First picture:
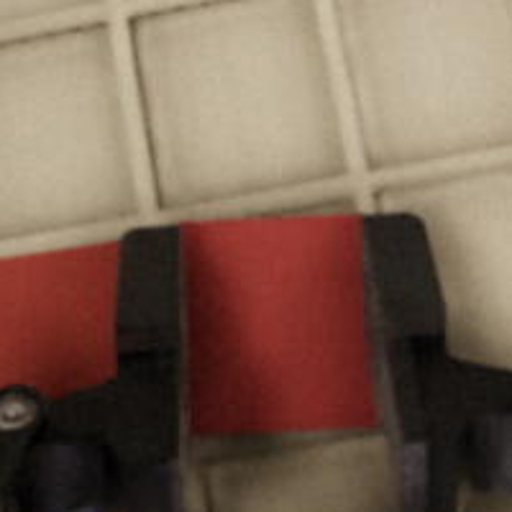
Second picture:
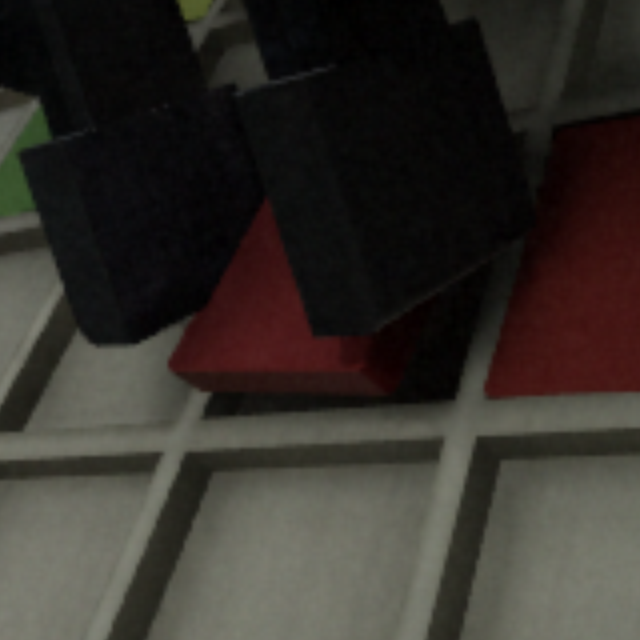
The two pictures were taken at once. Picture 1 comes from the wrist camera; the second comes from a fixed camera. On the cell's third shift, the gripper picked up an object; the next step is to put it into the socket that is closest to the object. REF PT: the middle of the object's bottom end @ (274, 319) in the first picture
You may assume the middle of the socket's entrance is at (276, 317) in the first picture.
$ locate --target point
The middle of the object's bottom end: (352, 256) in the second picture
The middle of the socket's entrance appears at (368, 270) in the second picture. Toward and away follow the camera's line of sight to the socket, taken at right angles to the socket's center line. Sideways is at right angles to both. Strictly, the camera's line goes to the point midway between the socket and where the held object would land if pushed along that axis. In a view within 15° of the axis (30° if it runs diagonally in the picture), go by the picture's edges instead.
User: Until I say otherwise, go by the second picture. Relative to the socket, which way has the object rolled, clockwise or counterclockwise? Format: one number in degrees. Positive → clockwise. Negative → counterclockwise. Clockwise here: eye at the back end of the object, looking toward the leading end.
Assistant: +8
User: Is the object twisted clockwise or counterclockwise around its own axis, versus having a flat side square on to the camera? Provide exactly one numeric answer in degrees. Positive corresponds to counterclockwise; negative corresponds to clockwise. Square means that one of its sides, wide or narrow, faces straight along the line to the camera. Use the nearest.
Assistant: +27
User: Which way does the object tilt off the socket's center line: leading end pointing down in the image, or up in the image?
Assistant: up
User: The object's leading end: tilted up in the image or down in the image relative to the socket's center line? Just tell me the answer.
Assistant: up
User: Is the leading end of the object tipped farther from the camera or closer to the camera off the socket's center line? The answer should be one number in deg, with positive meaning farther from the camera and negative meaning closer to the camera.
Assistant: -6
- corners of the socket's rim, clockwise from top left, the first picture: (161, 232), (354, 195), (396, 406), (195, 443)
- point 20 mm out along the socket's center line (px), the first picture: (262, 341)
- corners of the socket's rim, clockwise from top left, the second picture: (303, 174), (529, 128), (456, 402), (198, 420)
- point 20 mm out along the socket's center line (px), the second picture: (224, 127)
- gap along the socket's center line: 2 mm
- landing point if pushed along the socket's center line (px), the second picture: (367, 271)
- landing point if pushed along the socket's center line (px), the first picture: (276, 316)
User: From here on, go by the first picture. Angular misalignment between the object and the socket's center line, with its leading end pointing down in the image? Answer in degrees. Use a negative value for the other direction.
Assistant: +1
